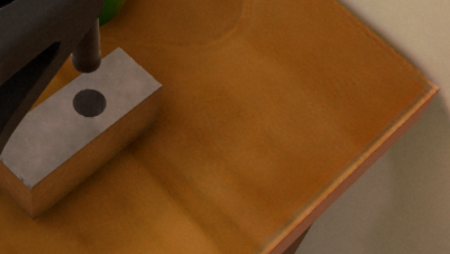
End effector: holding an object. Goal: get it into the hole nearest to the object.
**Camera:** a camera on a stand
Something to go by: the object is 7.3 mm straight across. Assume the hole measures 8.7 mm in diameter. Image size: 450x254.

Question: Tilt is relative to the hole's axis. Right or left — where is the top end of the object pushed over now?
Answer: It is pushed over to the left.
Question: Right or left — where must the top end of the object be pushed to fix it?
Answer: It must be pushed to the right.
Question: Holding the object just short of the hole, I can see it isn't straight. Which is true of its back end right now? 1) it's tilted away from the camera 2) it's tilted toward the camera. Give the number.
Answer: 2
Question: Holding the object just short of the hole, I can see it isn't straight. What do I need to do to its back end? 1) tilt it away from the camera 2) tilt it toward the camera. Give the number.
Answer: 1
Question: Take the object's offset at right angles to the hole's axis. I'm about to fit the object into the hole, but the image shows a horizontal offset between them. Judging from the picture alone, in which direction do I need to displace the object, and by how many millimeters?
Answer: Right, 1.1 mm.
